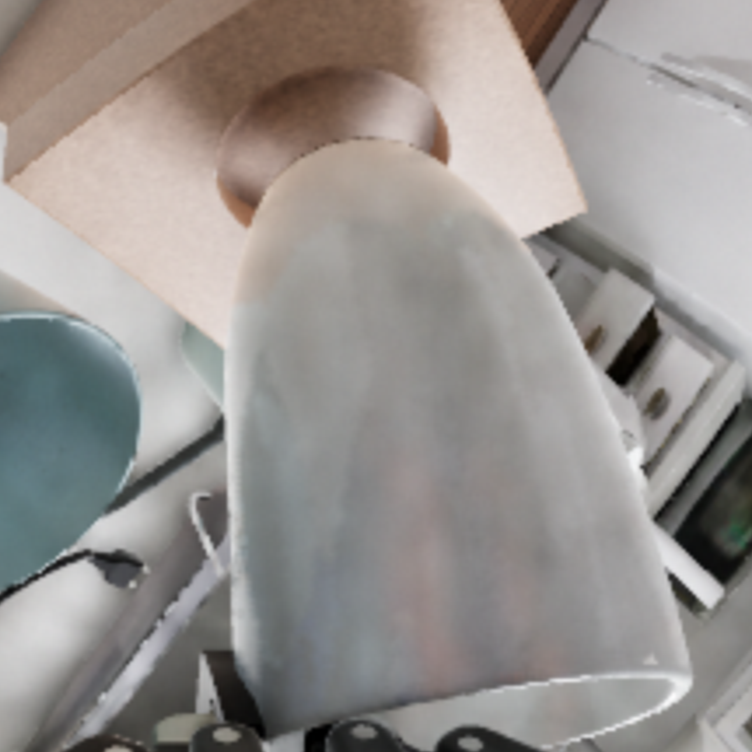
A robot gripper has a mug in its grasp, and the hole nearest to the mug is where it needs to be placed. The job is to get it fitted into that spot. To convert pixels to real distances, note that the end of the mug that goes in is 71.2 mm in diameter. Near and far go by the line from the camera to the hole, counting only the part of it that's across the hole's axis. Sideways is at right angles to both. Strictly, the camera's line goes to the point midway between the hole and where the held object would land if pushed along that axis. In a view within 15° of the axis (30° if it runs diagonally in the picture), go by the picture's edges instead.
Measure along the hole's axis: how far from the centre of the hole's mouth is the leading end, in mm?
14.9 mm

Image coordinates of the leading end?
(358,219)

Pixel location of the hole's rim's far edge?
(362,243)

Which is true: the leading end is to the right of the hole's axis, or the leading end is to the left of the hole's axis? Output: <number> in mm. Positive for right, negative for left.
1.3

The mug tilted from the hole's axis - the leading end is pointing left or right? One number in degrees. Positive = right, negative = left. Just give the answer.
1.2

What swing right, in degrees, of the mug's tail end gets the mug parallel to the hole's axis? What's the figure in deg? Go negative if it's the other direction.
1.2

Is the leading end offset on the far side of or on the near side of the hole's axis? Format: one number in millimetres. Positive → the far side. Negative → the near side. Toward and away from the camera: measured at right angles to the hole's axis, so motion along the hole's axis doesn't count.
9.6

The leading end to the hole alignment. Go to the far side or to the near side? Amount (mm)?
near side, 9.6 mm

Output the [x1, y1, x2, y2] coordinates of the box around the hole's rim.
[215, 66, 449, 249]

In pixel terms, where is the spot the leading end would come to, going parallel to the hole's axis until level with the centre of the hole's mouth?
(347,187)
